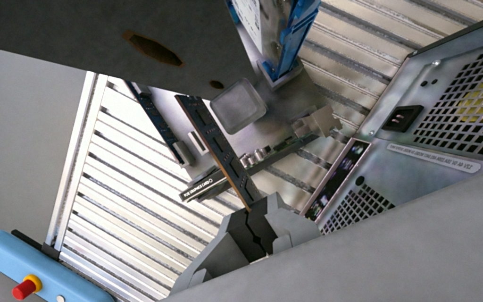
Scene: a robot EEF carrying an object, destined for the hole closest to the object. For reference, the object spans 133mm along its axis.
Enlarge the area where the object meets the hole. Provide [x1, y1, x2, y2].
[70, 0, 310, 240]
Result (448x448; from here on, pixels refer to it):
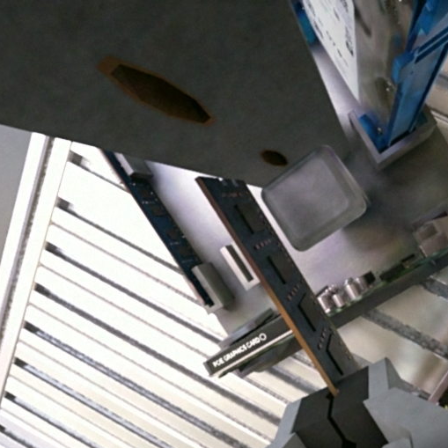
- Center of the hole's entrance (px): [170, 100]
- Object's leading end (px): [222, 179]
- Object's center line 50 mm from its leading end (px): [321, 335]
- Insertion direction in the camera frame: [-0.53, -0.84, -0.07]
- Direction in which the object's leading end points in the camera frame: [-0.52, -0.84, -0.15]
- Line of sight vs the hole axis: 60.0 deg
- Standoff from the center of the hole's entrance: 15.7 mm
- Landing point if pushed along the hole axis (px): [189, 127]
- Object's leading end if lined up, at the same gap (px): [210, 162]
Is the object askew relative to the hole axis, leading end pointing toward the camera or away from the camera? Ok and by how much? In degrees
Toward, 5.0 deg
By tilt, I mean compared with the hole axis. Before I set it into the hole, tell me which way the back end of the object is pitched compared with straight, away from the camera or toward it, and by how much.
Away from the camera by 5.0°
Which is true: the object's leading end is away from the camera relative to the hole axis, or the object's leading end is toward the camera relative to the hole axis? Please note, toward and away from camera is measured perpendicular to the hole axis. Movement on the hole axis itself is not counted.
Away
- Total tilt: 5.0 deg
